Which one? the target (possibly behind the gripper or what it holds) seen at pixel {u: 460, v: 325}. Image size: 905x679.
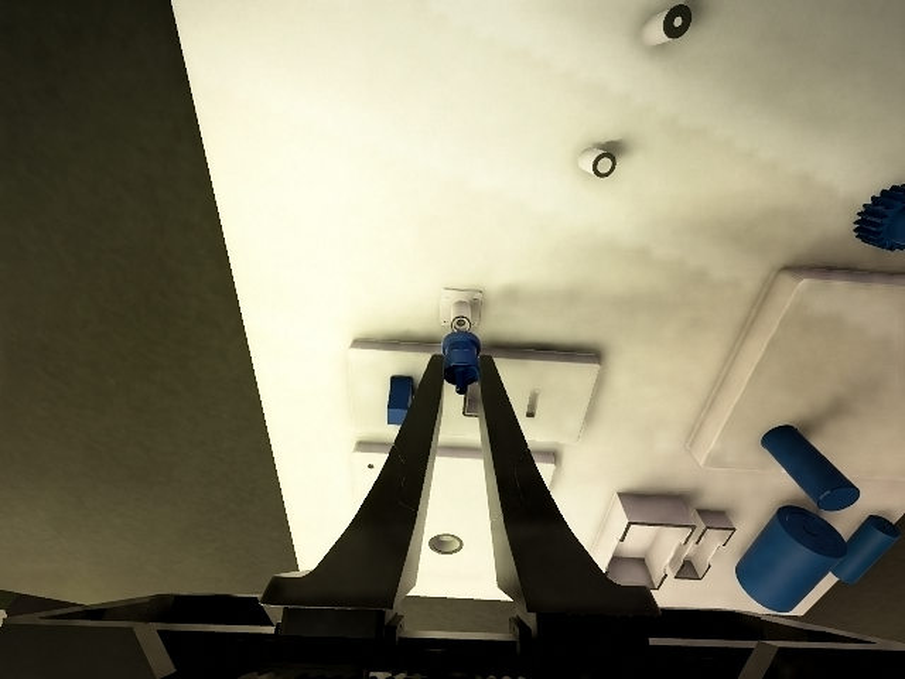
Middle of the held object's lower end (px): (461, 343)
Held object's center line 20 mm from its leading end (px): (461, 387)
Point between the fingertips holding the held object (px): (457, 359)
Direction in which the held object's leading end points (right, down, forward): [0.01, -0.72, 0.69]
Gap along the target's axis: 18 mm
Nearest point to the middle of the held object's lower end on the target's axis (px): (461, 348)
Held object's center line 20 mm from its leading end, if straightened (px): (461, 375)
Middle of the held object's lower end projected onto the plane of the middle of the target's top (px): (461, 320)
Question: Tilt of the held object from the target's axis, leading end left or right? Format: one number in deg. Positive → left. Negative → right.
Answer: -0.1
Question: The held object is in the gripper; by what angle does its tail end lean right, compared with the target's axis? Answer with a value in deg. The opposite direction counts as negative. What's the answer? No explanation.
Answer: -0.1
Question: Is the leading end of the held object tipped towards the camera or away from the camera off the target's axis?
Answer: Towards
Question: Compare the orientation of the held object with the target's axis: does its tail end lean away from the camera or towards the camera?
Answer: Away
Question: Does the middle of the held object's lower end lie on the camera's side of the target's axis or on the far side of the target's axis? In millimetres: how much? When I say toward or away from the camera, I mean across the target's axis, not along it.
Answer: Camera's side, 2 mm
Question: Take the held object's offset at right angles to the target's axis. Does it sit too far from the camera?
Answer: No.
